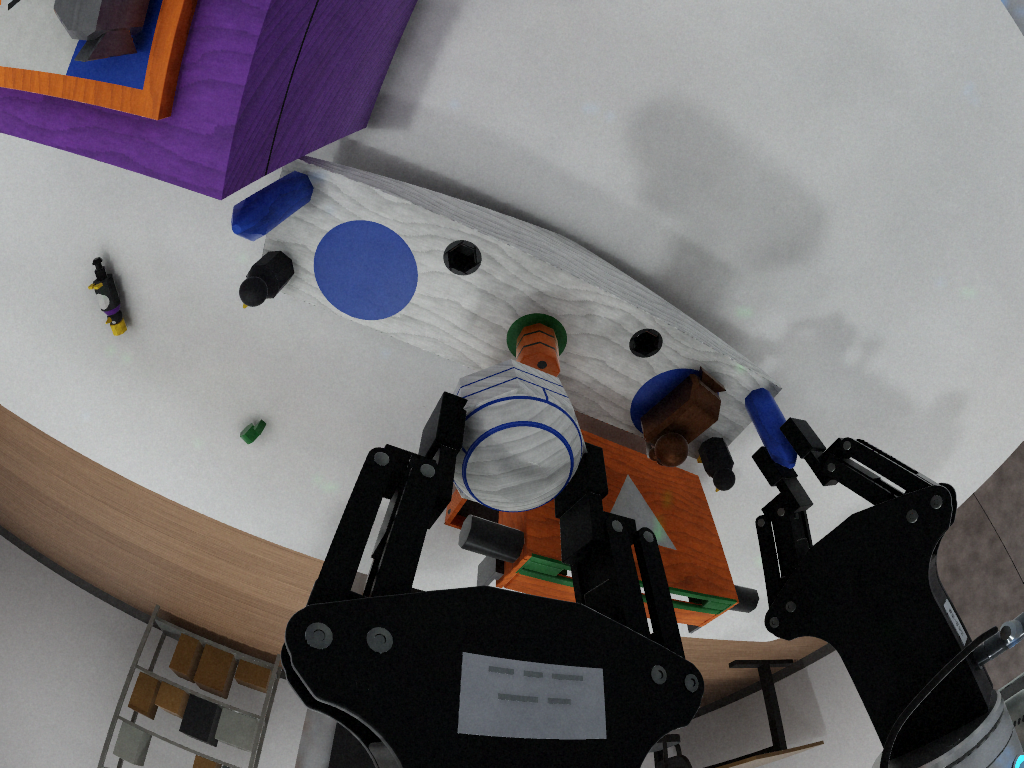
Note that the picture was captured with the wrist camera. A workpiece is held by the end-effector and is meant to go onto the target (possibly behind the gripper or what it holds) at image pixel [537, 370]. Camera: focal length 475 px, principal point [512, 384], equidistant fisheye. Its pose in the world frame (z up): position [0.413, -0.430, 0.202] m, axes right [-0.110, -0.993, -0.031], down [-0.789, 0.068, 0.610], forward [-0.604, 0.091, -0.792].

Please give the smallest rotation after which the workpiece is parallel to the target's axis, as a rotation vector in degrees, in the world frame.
[-10, -11, 0]

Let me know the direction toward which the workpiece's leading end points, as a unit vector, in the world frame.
[-0.18, 0.17, -0.97]

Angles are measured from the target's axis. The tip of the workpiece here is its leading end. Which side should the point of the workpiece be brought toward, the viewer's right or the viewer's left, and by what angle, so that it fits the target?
The viewer's right, 9°

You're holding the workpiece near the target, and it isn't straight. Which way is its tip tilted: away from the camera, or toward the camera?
away

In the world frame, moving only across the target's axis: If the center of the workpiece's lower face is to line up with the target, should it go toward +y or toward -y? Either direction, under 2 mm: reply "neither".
-y

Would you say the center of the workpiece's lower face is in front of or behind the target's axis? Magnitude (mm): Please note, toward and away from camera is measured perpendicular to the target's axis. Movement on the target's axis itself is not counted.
2.7 mm in front

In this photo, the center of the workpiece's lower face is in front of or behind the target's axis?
in front
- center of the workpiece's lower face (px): [507, 420]
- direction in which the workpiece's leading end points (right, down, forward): [-0.12, -0.44, 0.89]
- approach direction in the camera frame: [0.03, -0.61, 0.79]
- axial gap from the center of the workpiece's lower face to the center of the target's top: 29.9 mm
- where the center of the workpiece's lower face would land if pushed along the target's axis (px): [510, 364]
